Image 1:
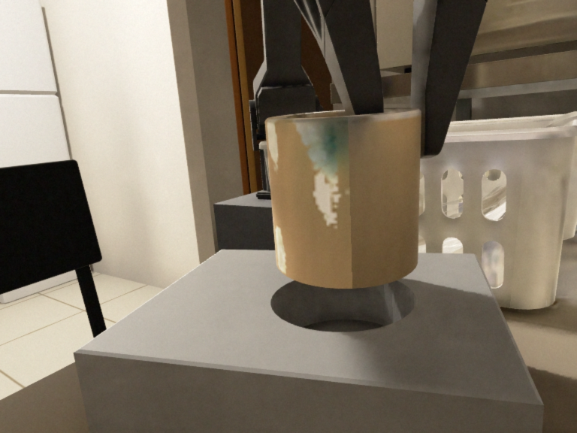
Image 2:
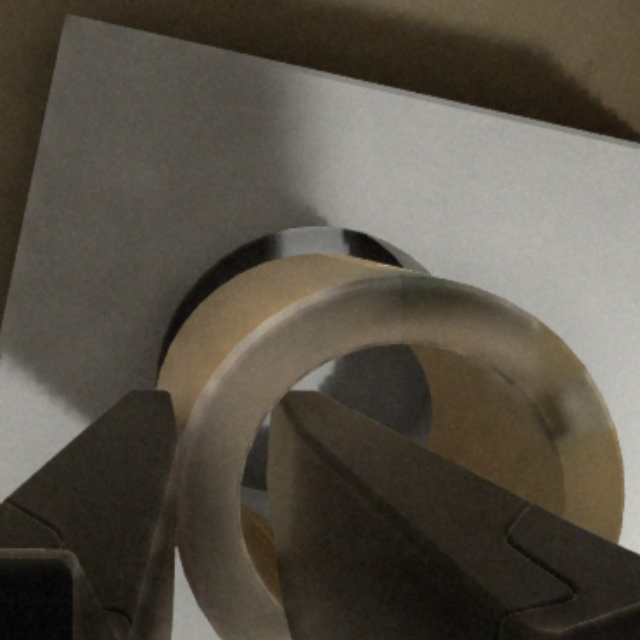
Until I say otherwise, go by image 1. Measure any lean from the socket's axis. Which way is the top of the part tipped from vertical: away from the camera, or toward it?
toward
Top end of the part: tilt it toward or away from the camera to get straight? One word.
away
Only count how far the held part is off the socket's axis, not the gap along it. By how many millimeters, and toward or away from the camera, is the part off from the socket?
2 mm away from the camera.
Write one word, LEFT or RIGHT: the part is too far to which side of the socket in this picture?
RIGHT
